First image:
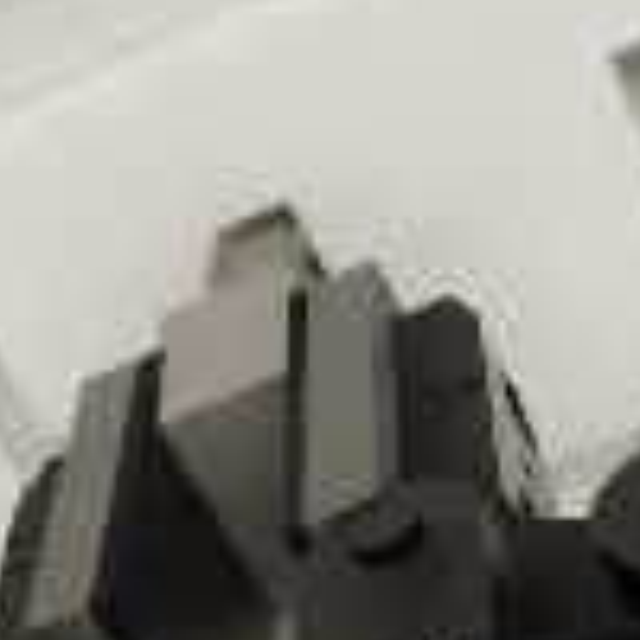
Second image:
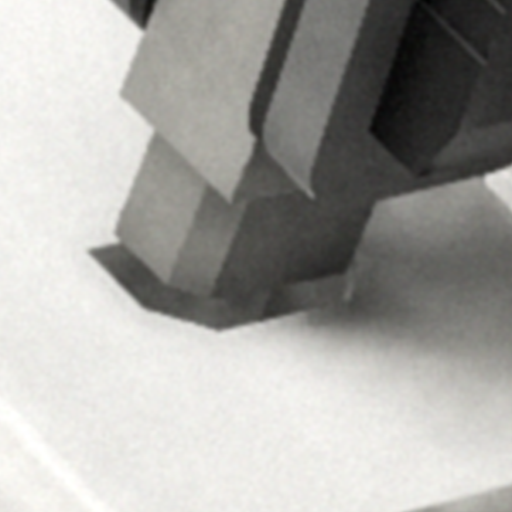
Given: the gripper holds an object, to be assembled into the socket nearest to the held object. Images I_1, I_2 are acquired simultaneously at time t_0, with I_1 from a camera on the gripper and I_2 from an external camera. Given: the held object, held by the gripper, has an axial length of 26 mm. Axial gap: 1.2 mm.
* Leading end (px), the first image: (286, 316)
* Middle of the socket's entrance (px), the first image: (283, 312)
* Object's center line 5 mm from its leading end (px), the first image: (286, 348)
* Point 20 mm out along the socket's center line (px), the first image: (277, 433)
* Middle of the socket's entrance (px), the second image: (239, 267)
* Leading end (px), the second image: (240, 250)
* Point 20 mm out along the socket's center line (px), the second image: (321, 25)
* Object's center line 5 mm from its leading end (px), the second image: (265, 190)
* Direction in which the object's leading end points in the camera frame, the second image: [-0.33, 0.80, 0.50]
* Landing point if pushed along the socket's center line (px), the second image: (236, 264)
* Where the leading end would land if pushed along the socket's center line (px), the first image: (286, 310)
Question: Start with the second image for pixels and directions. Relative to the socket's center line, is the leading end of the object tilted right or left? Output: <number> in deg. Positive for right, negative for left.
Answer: -3
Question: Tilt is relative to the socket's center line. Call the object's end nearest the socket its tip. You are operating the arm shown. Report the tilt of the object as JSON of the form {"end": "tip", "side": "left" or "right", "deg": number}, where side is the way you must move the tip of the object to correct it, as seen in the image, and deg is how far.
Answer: {"end": "tip", "side": "right", "deg": 3}
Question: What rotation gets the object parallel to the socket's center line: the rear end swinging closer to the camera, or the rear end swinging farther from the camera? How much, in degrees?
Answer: Closer, 3°
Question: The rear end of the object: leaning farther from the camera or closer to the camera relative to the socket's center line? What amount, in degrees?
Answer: Farther, 3°
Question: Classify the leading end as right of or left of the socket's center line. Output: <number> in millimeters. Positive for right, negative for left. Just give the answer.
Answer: -0.3
